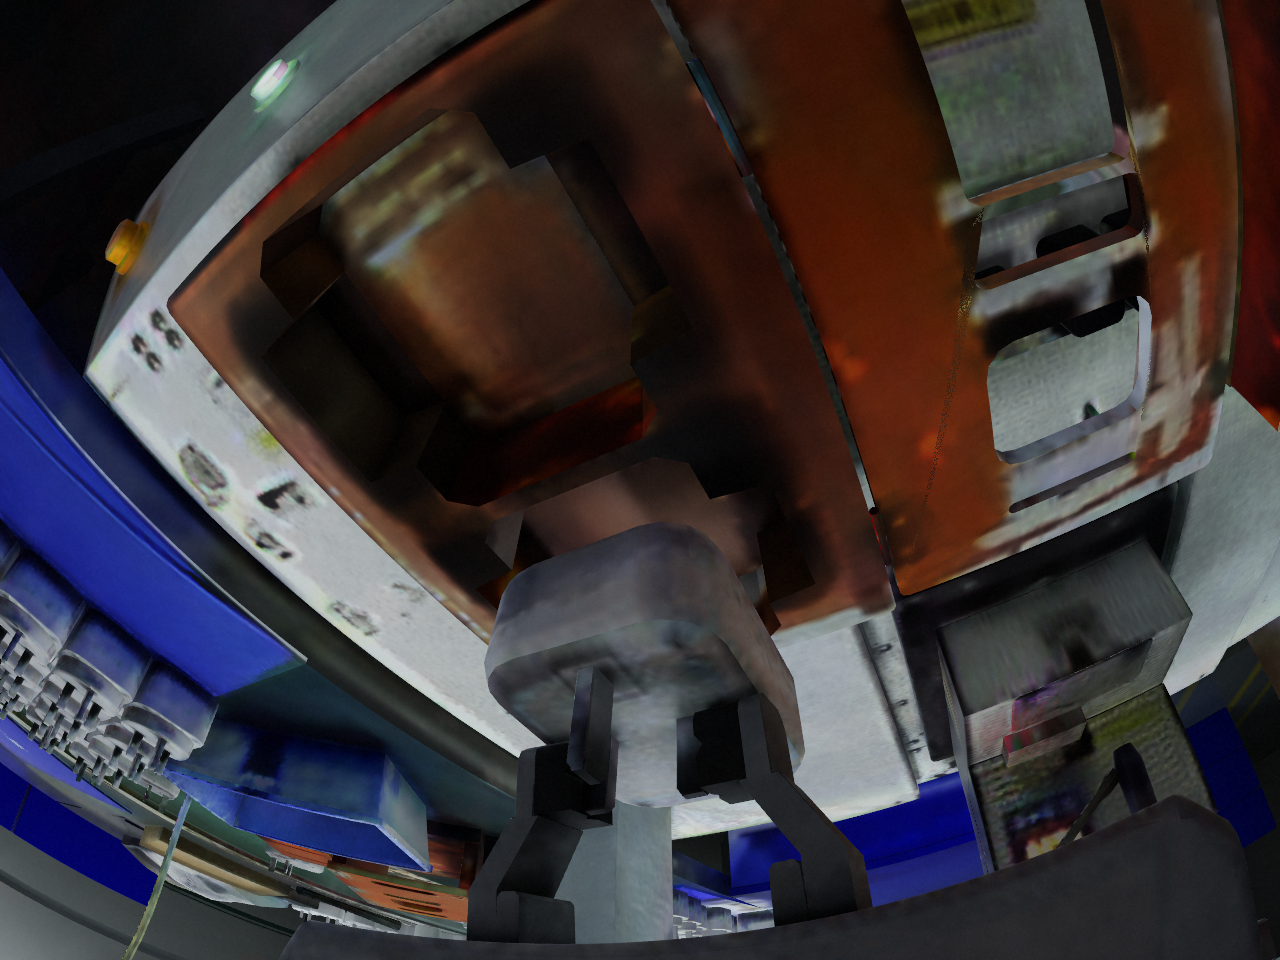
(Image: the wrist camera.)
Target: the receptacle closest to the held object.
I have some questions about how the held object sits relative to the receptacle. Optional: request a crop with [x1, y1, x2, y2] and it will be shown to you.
[290, 210, 1040, 960]
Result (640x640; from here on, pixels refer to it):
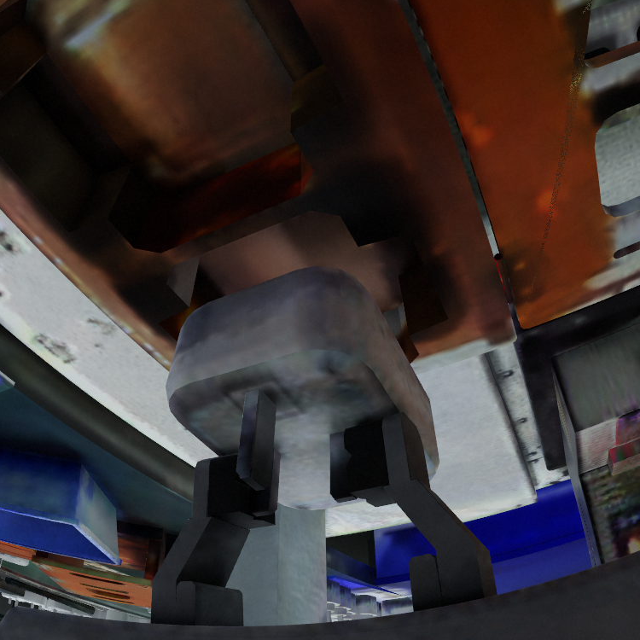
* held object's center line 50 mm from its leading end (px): (313, 519)
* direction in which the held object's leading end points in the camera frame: [0.03, -0.58, 0.81]
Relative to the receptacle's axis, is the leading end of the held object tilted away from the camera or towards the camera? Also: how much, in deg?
away, 5 degrees
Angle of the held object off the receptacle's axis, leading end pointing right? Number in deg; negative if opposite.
+1
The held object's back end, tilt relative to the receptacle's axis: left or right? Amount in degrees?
left, 1 degree
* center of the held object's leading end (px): (315, 367)
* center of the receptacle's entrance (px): (303, 323)
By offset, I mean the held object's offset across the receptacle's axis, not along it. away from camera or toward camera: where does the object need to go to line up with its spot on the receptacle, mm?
away from camera, 6.0 mm
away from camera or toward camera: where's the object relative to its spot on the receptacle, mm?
toward camera, 6.0 mm
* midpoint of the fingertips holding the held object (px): (304, 442)
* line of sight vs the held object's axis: 51 degrees
